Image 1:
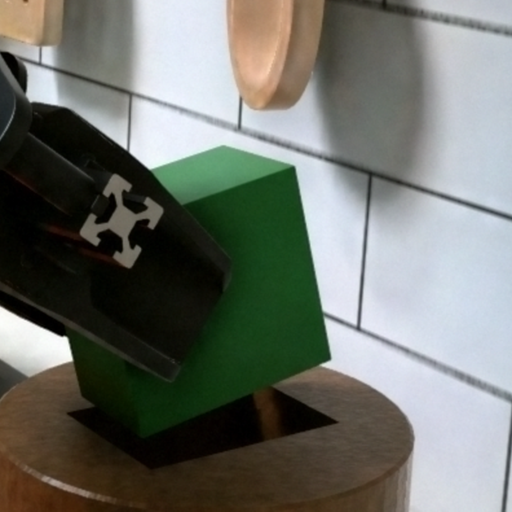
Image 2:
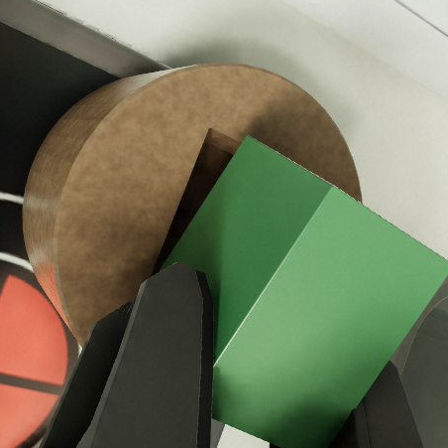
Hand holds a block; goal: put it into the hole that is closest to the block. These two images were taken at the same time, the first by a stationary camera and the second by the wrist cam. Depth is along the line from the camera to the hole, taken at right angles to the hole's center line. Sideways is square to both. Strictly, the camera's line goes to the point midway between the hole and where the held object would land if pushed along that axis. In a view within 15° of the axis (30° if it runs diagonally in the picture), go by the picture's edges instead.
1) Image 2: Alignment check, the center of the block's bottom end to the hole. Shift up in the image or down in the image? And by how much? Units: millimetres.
Down, 0.3 mm
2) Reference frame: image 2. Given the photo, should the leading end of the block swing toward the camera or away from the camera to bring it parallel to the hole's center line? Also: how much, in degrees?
Toward, 6°
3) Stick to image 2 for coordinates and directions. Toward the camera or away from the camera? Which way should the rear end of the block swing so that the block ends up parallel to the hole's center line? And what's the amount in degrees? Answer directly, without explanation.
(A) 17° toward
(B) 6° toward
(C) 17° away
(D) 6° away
D
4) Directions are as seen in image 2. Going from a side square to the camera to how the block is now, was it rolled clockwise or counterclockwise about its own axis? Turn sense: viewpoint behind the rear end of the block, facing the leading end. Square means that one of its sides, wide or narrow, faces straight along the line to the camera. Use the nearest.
Counterclockwise
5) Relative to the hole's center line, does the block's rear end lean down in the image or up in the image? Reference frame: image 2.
Down
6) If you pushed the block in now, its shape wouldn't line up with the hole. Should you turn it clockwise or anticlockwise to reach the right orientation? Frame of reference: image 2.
Turn it anticlockwise.
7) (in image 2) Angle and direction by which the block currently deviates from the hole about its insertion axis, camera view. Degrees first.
7° clockwise
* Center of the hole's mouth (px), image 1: [203, 417]
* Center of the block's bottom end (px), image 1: [205, 378]
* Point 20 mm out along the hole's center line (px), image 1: [207, 312]
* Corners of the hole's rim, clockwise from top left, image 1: [65, 413], [247, 373], [340, 422], [151, 469]
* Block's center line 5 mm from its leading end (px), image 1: [200, 353]
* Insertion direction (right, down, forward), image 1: [-0.04, 0.97, 0.25]
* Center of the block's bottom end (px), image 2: [245, 243]
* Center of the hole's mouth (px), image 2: [228, 238]
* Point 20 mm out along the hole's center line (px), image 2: [278, 259]
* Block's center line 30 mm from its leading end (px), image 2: [306, 312]
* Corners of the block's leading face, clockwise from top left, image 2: [246, 133], [341, 195], [243, 342], [143, 293]
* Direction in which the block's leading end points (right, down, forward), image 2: [-0.25, -0.25, 0.94]
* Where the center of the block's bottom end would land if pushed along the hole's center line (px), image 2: [228, 236]
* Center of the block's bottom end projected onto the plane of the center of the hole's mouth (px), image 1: [203, 417]
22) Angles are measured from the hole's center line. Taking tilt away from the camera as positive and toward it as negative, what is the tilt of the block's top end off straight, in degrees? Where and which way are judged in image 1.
-3°
